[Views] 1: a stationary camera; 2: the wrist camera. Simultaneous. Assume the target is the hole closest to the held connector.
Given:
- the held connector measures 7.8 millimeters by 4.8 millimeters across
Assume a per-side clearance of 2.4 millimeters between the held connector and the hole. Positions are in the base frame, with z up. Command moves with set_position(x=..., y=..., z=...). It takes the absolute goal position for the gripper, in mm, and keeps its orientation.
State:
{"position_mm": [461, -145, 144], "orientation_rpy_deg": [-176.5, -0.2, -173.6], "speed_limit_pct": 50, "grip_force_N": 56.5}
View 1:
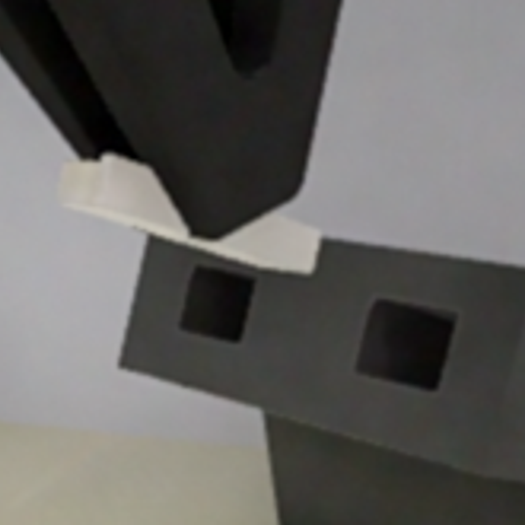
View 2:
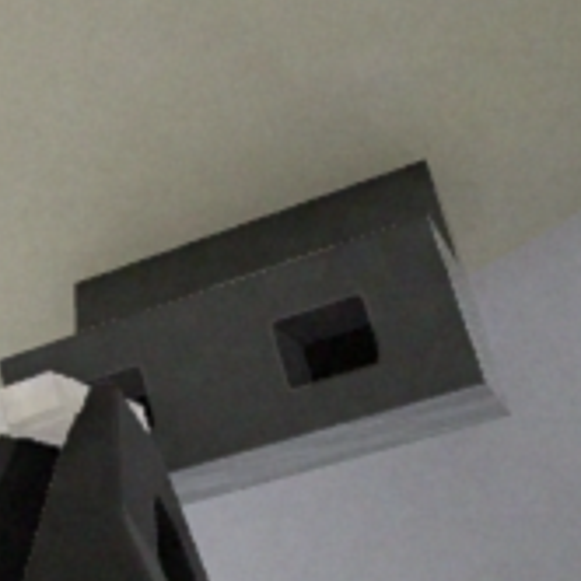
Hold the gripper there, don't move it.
set_position(x=461, y=-145, z=144)
